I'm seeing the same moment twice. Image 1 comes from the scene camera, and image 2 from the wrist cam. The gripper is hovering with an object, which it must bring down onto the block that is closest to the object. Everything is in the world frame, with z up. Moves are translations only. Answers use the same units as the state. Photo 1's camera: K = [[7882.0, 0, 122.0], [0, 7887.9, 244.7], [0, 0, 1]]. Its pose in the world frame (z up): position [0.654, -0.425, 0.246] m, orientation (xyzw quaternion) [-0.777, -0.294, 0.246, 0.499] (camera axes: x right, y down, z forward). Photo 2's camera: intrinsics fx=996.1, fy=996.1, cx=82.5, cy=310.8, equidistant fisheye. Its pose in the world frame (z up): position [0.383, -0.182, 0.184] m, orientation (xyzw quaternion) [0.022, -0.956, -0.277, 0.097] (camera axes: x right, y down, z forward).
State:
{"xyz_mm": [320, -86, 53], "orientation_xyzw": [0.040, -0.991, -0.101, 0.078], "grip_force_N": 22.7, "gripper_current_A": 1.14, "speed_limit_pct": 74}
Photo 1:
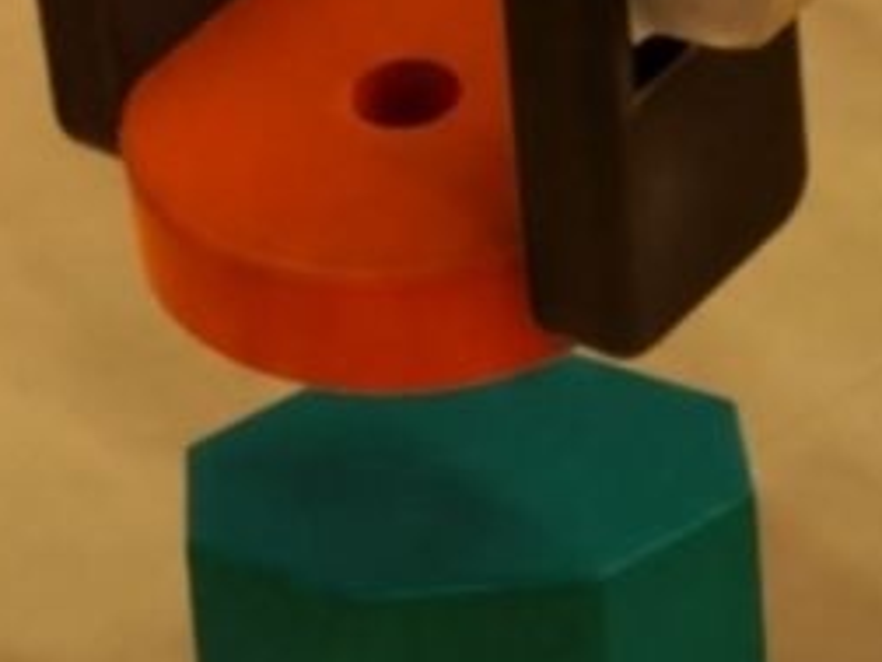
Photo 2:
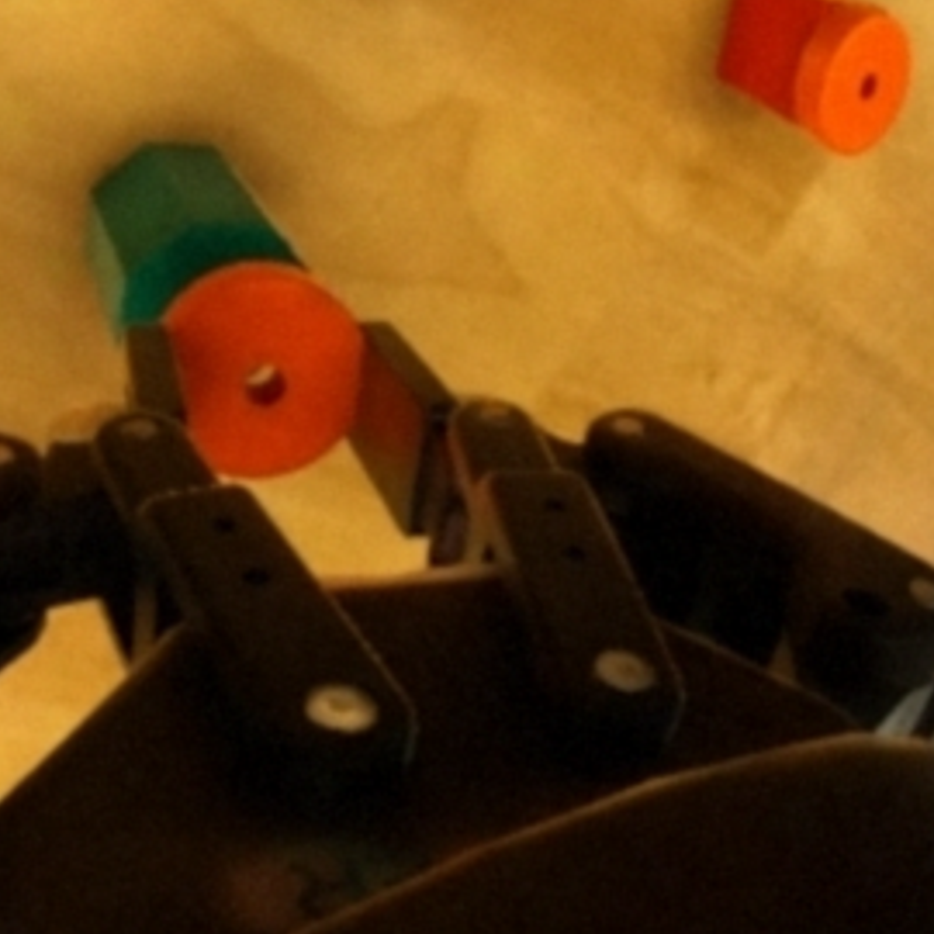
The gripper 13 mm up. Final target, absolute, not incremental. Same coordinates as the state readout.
[320, -86, 66]

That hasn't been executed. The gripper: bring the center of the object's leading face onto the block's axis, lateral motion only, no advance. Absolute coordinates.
[322, -85, 53]
